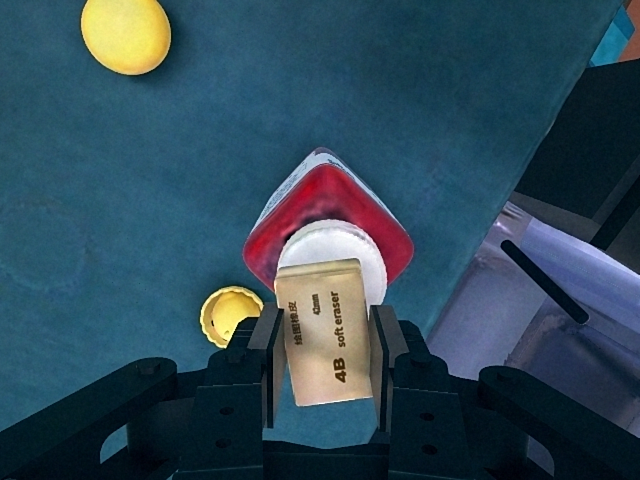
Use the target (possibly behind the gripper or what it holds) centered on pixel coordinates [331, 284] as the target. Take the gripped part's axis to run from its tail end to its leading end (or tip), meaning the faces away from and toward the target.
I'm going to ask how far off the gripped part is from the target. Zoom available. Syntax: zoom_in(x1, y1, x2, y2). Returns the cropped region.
zoom_in(180, 180, 480, 480)
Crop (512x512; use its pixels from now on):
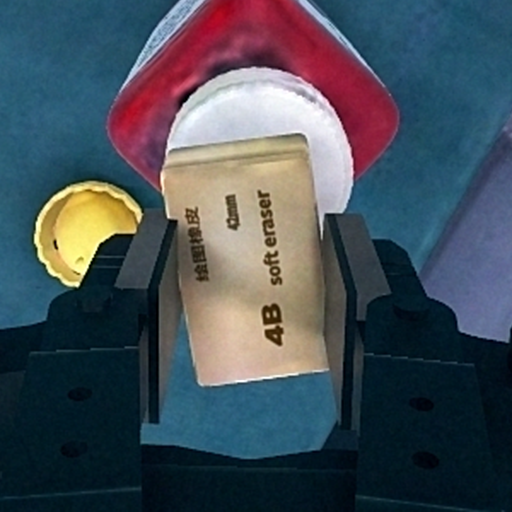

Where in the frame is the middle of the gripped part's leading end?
(251, 246)

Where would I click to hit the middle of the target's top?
(258, 177)

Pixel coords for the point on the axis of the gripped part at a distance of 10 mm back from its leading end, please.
(251, 268)

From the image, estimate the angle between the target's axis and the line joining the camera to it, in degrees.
19 degrees

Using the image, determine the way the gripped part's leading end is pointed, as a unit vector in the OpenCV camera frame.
[0.02, -0.24, 0.97]

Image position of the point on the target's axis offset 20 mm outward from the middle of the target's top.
(262, 213)

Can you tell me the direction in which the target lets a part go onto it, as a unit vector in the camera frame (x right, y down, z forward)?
[-0.01, -0.24, 0.97]

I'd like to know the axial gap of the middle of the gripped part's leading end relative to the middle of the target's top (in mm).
13 mm

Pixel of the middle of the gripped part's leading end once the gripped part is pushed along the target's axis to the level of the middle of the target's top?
(250, 221)

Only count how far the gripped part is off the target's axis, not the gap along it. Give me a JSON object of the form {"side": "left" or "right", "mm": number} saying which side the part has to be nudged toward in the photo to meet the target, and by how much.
{"side": "right", "mm": 2}

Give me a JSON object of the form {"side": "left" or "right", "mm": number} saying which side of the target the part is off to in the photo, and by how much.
{"side": "left", "mm": 2}

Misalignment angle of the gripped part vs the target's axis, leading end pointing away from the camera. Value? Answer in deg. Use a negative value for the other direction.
0

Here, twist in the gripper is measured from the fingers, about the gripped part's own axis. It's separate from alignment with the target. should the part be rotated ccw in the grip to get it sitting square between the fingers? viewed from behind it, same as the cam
no

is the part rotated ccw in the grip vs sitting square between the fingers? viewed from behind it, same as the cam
yes

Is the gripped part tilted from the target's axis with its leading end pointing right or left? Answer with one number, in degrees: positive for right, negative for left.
+2

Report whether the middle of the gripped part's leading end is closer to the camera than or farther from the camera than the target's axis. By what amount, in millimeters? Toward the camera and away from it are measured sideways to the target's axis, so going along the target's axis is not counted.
farther, 9 mm

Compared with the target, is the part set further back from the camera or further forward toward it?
Further back
